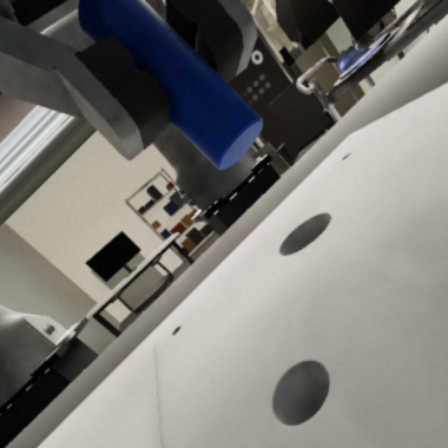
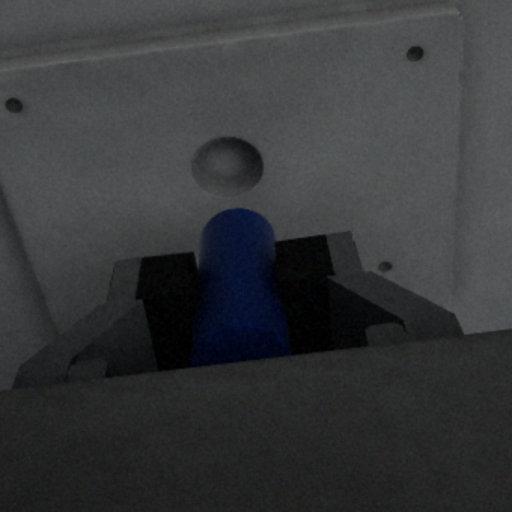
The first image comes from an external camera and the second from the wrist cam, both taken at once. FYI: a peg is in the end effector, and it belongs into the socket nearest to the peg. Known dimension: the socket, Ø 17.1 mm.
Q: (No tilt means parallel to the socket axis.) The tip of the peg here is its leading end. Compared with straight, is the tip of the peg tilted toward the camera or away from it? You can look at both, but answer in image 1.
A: The tip is tilted 13° toward the camera.
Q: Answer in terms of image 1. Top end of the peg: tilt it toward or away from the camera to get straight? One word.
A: toward
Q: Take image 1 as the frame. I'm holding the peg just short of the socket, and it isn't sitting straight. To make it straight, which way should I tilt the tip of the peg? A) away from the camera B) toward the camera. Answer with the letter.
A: A
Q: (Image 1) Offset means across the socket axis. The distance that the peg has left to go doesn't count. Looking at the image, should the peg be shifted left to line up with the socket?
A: Yes
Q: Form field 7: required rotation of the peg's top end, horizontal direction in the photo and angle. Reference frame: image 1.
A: Right, 6°
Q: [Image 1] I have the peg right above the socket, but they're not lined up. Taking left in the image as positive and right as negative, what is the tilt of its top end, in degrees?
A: 6°
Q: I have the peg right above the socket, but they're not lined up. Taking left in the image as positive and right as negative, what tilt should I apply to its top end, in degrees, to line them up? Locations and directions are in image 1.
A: -6°
